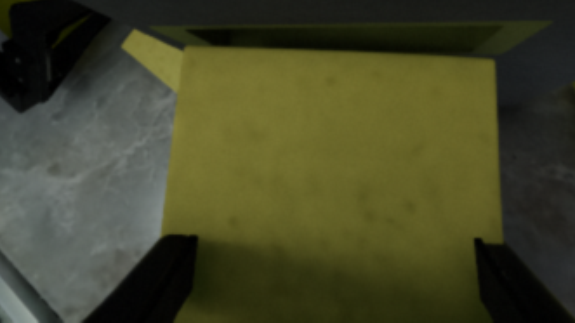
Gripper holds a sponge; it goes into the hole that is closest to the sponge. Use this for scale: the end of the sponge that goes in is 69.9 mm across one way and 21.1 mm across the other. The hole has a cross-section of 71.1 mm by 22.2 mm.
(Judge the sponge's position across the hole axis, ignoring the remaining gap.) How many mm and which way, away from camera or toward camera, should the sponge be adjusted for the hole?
2.7 mm toward the camera.
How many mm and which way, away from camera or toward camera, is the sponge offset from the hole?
2.7 mm away from the camera.
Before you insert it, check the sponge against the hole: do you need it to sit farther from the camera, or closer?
Closer
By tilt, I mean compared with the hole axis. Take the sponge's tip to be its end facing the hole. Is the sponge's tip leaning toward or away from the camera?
It's leaning toward the camera.
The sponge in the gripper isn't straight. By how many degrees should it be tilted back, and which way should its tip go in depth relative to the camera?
4°, tip away from the camera
